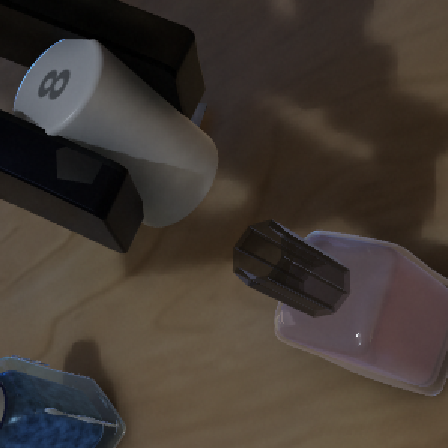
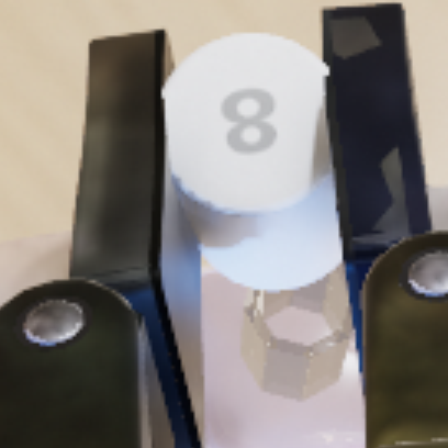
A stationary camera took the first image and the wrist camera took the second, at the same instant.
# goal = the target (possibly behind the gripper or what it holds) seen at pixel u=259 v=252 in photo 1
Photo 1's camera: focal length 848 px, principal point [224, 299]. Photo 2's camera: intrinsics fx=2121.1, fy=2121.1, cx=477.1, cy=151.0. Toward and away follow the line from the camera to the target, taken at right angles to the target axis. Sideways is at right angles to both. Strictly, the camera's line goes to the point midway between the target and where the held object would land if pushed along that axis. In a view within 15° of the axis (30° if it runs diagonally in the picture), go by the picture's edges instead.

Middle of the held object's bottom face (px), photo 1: [174, 178]
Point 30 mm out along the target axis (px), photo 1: [153, 195]
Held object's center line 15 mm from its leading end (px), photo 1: [113, 130]
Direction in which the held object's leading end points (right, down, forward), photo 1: [0.57, 0.38, 0.73]
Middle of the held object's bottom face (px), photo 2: [276, 205]
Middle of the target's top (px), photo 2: [303, 300]
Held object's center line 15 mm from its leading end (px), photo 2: [262, 162]
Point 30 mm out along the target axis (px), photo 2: [315, 228]
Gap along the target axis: 29.6 mm
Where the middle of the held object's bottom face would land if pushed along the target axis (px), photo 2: [269, 279]
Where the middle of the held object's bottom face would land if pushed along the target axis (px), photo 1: [277, 238]

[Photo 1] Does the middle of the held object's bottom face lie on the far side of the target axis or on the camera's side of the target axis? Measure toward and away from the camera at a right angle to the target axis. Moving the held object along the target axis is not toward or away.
Camera's side

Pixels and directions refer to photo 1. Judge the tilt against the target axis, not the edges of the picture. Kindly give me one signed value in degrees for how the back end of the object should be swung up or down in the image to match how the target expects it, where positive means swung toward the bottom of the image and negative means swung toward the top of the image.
+6°

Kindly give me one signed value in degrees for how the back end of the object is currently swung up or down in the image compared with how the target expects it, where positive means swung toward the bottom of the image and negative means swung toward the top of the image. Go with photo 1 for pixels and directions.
-6°
